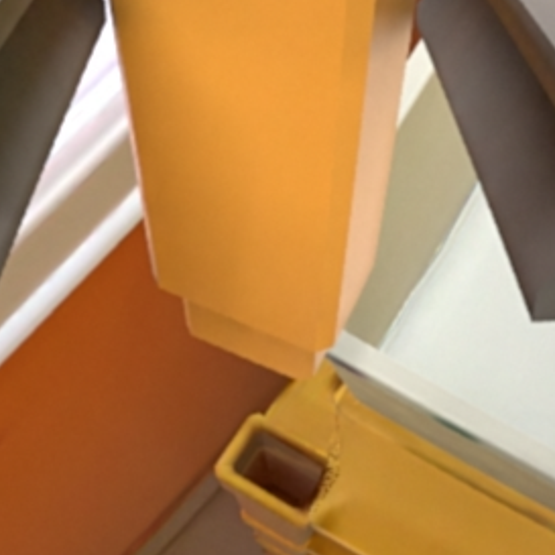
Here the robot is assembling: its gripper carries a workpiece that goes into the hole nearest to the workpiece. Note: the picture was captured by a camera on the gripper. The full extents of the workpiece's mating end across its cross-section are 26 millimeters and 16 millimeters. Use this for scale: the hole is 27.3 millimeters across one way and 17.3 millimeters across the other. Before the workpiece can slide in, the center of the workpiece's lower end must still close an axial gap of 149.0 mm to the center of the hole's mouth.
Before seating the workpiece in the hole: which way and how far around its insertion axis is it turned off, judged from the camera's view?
counterclockwise 7°

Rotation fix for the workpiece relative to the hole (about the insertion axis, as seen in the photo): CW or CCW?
CW

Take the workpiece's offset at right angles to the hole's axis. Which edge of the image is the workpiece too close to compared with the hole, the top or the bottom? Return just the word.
top

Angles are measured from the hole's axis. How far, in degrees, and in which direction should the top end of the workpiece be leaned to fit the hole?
2° to the left

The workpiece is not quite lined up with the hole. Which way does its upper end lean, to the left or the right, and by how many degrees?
To the right, 2°

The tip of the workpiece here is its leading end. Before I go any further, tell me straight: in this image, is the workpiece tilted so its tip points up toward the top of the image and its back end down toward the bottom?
No

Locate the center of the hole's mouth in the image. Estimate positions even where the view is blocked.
(277, 469)

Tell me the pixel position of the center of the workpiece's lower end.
(263, 323)

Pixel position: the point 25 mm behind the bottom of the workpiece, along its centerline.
(263, 252)

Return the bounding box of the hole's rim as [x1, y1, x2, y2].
[228, 427, 326, 512]

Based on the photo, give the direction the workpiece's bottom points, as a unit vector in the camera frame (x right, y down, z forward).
[0.01, 0.67, 0.75]

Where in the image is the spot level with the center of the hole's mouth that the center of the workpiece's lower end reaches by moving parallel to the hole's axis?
(277, 448)

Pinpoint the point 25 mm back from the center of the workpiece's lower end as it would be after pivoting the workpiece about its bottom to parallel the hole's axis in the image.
(259, 281)
